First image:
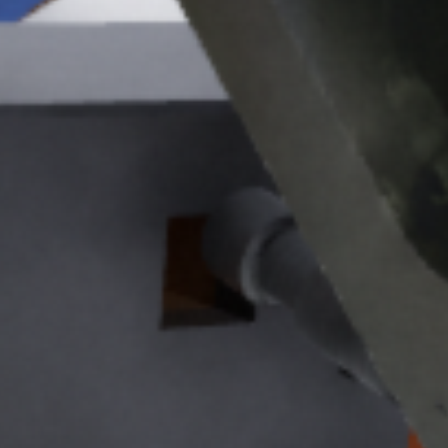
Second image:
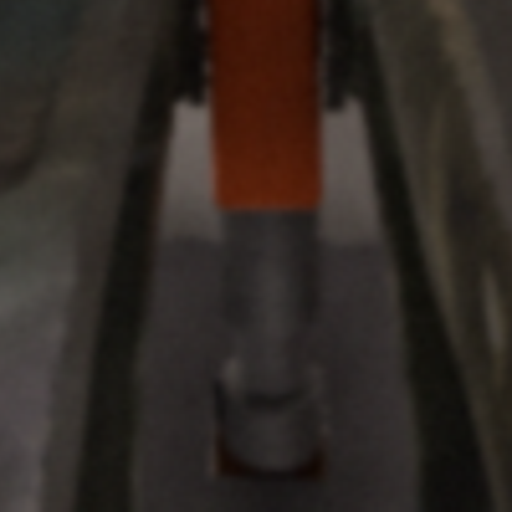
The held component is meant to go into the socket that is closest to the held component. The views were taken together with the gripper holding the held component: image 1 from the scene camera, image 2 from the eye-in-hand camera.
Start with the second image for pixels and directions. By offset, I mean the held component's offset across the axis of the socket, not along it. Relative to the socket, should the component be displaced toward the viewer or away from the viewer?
Away from the viewer
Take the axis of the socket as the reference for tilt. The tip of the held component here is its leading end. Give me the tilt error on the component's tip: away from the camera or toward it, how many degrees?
Toward the camera, 11.6°
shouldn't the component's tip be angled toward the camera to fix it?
no
